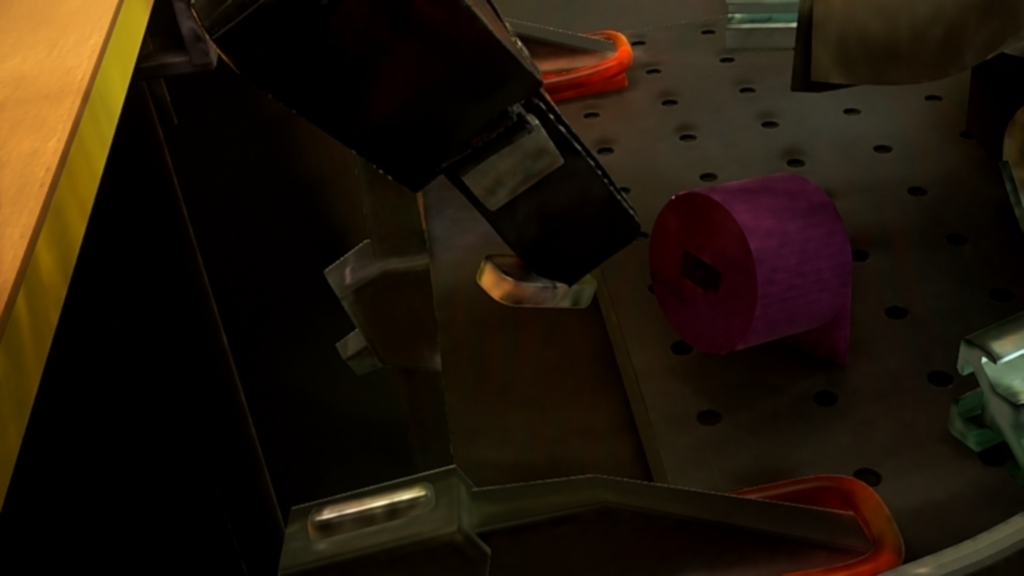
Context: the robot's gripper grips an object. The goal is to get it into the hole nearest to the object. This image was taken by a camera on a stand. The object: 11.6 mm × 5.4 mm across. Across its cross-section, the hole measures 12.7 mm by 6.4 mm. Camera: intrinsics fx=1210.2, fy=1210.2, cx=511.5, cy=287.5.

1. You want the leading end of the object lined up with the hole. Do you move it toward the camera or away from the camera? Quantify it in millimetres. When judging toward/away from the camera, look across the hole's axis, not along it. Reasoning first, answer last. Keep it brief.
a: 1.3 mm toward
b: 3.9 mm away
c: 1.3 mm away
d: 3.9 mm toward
Leading end at x=583, y=283, hole at x=700, y=273
Gap along the axis ≈ 27.2 mm
Pushed straight in, it lands at x=685, y=260
Its miss has a component of 11.6 px away from the camera
Scale that way ≈ 2.95 px/mm
Offset = 11.6 / 2.95 = 3.9 mm
Answer: d
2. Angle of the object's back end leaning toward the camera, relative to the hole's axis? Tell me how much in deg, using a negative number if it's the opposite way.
13
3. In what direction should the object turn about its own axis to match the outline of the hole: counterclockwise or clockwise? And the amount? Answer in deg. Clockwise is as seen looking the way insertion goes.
counterclockwise, 7°
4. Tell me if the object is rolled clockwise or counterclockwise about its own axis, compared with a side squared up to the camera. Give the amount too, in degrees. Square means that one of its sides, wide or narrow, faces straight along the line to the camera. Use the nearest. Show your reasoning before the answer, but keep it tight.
Across its leading end, its midline runs from x=577, y=294 to x=588, y=272
Square to the camera, that would run from x=582, y=296 to x=583, y=270
So it's rolled about 30° clockwise
Answer: clockwise, 30°
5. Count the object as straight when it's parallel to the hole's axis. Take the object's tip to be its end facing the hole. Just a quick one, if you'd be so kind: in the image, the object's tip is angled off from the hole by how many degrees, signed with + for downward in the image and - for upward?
+11°
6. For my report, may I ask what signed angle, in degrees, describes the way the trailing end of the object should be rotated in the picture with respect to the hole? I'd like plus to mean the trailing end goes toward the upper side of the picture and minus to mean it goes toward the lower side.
-11°
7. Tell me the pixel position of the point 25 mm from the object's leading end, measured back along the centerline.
x=491, y=278
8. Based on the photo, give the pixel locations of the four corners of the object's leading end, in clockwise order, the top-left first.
x=573, y=259, x=603, y=285, x=592, y=307, x=563, y=281
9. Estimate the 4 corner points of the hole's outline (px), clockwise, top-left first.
x=683, y=247, x=722, y=272, x=717, y=299, x=679, y=274
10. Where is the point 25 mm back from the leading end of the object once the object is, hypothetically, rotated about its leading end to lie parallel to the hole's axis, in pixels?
x=478, y=307
